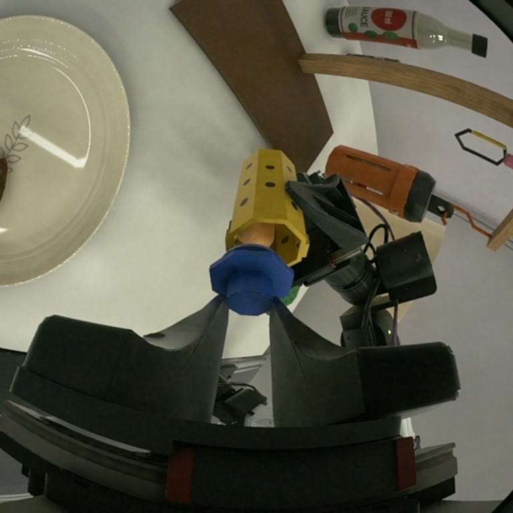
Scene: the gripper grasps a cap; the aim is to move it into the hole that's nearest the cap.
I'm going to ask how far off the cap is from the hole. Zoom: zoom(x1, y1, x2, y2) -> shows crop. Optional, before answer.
zoom(200, 180, 360, 340)
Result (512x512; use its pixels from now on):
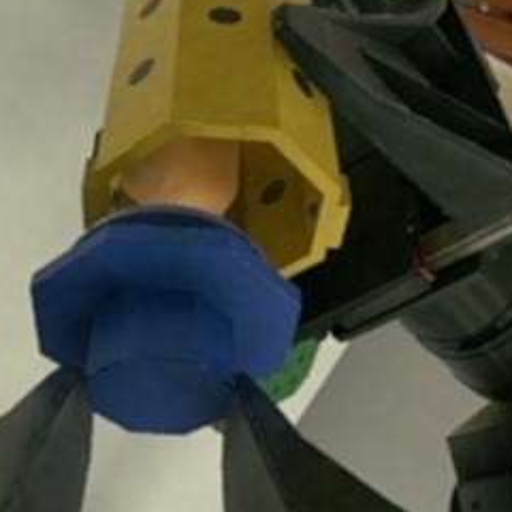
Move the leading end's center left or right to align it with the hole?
Right
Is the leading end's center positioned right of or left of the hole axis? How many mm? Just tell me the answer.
8.4 mm left
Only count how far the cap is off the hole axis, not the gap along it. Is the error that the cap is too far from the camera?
Yes
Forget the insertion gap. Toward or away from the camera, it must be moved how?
Toward the camera
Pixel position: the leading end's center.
x=167, y=269
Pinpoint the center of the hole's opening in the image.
x=214, y=218
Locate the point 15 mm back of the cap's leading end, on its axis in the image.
x=162, y=332
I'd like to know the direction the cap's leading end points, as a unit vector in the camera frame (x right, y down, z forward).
[0.04, -0.73, 0.68]
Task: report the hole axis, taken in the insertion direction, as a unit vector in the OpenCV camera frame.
[0.04, -0.73, 0.68]
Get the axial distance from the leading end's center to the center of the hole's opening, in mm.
9.1
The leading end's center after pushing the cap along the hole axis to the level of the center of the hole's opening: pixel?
x=169, y=234
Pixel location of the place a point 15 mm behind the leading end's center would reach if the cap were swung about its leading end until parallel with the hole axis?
x=162, y=332
